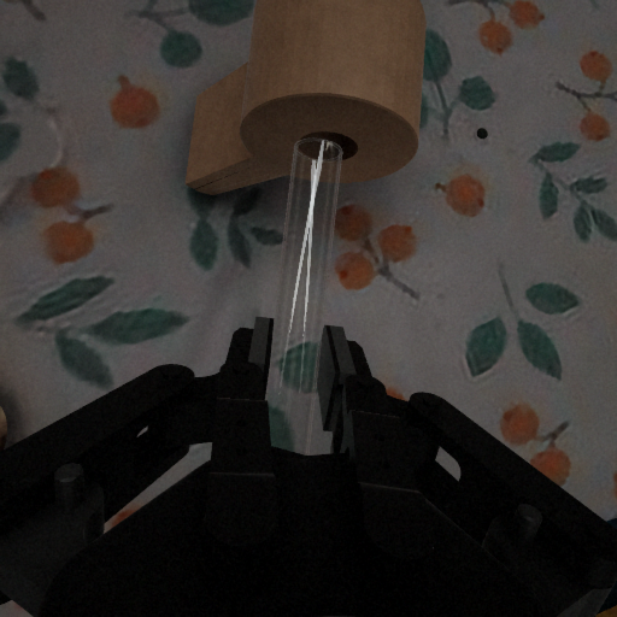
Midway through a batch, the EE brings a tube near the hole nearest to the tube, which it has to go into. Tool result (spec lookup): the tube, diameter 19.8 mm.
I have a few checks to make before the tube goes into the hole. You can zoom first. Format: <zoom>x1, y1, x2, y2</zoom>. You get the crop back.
<zoom>240, 120, 470, 350</zoom>
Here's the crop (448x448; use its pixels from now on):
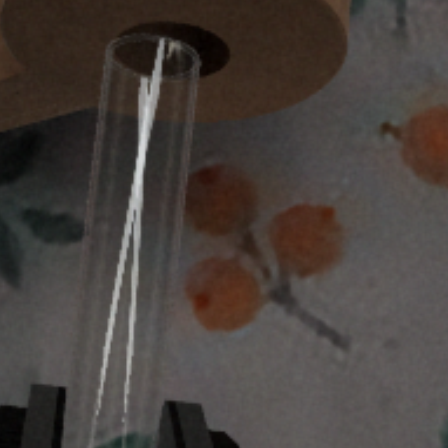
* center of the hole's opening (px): [171, 52]
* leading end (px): [153, 56]
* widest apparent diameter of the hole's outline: 117 px
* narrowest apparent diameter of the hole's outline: 57 px
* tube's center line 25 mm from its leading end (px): [139, 174]
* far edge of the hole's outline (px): [168, 78]
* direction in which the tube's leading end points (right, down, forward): [0.11, -0.99, 0.11]
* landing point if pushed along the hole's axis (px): [153, 50]
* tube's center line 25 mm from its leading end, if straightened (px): [141, 173]

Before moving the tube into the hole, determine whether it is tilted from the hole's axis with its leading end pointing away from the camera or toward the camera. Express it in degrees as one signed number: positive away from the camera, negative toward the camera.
-1.4

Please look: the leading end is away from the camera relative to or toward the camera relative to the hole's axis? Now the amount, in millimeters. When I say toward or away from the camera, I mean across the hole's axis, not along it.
0 mm
